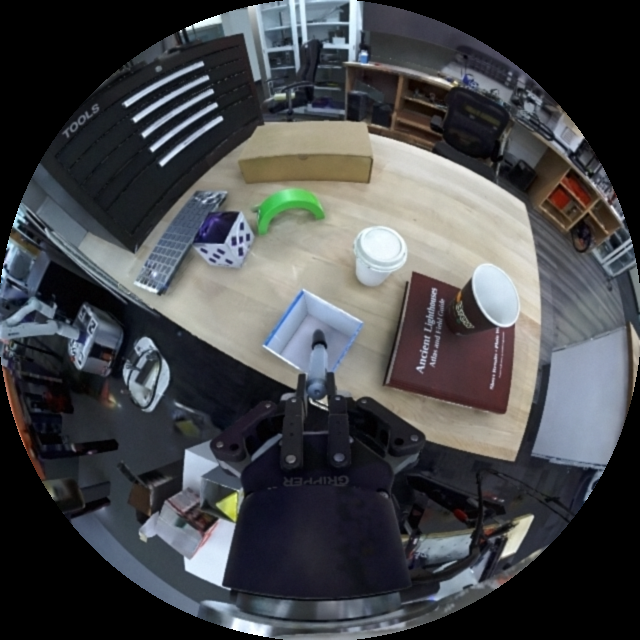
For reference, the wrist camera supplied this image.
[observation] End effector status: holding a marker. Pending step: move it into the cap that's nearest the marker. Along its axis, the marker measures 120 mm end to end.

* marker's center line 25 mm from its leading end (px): (319, 355)
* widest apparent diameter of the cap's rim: 13 px
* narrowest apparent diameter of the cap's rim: 11 px
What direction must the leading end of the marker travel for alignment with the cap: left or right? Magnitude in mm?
right, 0.3 mm
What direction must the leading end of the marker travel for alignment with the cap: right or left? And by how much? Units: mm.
right, 0.3 mm
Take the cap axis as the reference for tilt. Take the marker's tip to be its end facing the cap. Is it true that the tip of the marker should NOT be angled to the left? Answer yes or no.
no
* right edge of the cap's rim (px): (325, 346)
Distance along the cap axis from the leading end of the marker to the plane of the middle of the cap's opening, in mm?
Can't tell exactly at this size: probably 0 to 14 mm. A closer look would help.
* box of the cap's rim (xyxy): [313, 341, 325, 352]
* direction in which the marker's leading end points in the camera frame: [0.02, -0.19, 0.98]
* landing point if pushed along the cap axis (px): (319, 346)
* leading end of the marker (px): (319, 349)
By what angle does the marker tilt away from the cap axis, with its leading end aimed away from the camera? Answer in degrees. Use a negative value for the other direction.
+10
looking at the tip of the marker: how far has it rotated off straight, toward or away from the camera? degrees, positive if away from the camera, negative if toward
+10°
